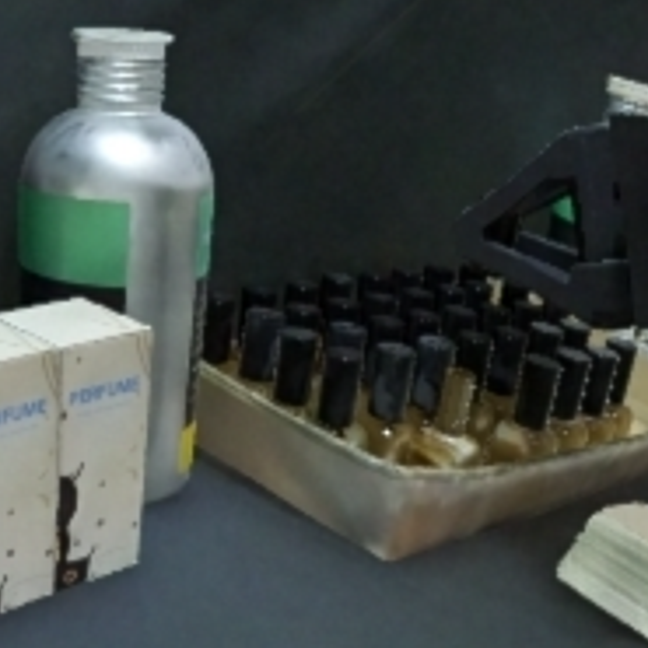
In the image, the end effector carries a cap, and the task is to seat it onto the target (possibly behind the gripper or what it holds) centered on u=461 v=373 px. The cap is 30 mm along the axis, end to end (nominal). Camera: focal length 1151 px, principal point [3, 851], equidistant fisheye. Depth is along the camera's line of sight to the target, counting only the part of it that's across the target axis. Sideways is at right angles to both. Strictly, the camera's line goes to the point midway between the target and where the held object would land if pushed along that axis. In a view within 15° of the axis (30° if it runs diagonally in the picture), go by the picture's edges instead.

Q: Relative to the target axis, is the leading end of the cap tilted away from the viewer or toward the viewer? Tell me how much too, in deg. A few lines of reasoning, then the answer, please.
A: If it were straight, the cap would be seen about 77° from end-on
It's seen about 76° from end-on
Its top leans 77 - 76 = 1° toward the viewer, so its leading end points away from the viewer
=> Away, 1°
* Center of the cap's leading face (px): [488, 273]
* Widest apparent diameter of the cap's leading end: 42 px
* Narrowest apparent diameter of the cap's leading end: 10 px
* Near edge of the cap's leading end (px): [487, 278]
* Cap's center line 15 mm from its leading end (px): [495, 236]
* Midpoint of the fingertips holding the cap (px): [471, 233]
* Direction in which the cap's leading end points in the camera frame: [0.00, 0.69, 0.72]
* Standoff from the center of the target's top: 43.7 mm
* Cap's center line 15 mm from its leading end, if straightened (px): [494, 236]
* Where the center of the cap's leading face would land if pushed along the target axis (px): [468, 377]
